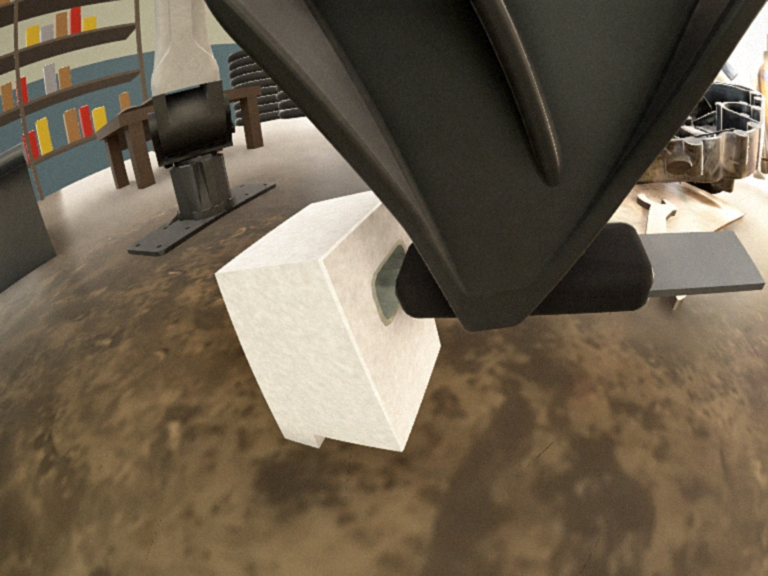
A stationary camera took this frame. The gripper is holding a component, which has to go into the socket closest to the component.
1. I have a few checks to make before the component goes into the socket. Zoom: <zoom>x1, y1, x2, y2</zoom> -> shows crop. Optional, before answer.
<zoom>358, 60, 768, 470</zoom>
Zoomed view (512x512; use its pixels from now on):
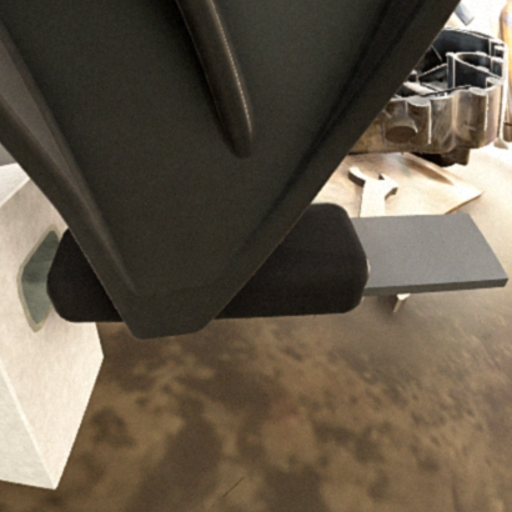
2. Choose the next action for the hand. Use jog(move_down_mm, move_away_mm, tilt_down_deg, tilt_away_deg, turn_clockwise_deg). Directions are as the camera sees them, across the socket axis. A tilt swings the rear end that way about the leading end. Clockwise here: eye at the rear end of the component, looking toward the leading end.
jog(0.3, 0.5, 0, 0, 12)
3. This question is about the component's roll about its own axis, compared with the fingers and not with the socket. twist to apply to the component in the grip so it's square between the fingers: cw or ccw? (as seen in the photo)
cw
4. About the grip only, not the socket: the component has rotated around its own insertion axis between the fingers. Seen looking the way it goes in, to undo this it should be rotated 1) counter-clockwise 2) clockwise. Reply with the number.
2
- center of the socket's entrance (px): [46, 274]
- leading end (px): [58, 271]
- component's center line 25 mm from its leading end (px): [189, 263]
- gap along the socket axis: 3 mm
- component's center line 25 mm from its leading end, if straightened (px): [189, 263]
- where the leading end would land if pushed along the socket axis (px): [44, 272]
